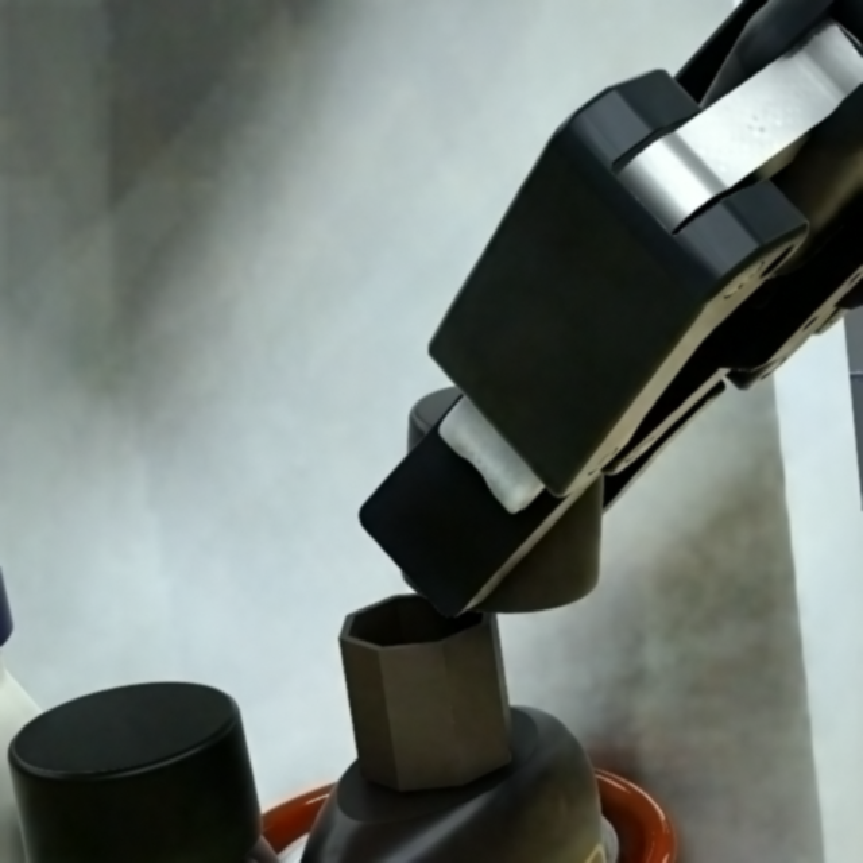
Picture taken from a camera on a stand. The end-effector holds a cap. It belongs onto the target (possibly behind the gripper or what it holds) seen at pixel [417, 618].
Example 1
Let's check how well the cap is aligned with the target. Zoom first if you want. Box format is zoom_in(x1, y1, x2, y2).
zoom_in(280, 340, 760, 820)
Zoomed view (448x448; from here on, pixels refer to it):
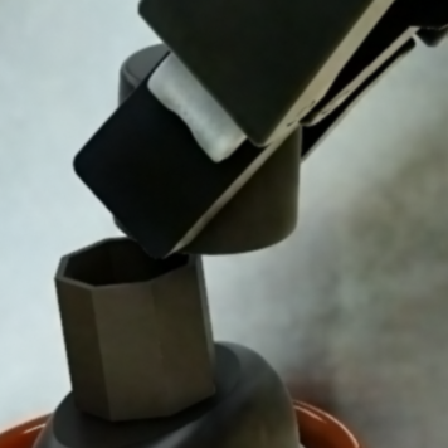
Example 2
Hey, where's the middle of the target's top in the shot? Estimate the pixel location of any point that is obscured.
(127, 260)
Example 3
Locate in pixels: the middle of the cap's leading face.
(204, 219)
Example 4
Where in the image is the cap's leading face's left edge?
(111, 219)
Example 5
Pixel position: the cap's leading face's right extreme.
(298, 219)
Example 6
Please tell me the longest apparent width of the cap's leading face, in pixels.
185
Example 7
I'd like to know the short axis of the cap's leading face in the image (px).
71
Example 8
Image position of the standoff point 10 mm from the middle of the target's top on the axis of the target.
(118, 203)
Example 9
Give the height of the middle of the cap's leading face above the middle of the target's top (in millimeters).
6.4
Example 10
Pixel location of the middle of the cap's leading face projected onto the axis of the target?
(121, 223)
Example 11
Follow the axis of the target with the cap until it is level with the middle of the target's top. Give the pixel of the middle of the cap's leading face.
(210, 255)
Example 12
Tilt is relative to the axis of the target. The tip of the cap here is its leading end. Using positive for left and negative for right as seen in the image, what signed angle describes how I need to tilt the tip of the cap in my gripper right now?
-9.2°
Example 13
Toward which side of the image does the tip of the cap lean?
Left
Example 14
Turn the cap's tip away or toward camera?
toward
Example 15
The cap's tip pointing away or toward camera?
away
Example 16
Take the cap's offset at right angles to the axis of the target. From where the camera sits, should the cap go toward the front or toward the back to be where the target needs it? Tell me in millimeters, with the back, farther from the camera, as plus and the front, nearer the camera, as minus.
+3.9 mm
